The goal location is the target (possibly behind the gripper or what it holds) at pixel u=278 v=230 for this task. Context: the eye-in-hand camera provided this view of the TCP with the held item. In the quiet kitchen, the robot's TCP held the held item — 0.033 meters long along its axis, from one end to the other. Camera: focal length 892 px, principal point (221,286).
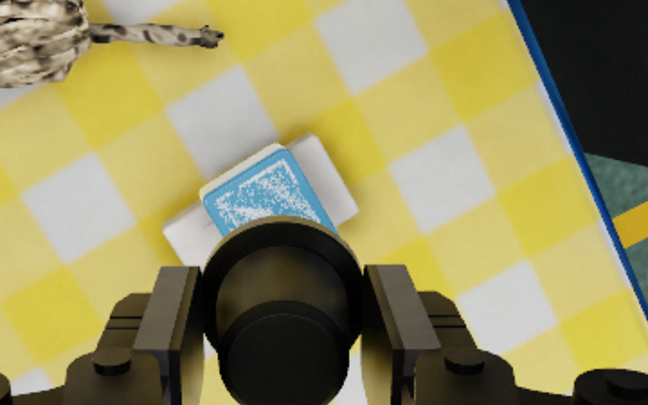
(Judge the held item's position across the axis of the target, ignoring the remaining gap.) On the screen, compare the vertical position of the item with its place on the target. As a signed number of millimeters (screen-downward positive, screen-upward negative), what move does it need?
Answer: +10 mm
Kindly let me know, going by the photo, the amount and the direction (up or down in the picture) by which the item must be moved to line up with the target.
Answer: Down, 10 mm
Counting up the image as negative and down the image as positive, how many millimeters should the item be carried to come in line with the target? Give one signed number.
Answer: +10 mm
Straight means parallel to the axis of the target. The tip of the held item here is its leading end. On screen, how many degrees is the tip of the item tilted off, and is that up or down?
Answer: 4°, up
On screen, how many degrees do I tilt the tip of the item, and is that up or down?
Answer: 4°, down
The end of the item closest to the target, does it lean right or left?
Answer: It leans right.
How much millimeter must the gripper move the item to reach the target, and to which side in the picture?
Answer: 17 mm to the right
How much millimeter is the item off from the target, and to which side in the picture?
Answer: 17 mm to the left
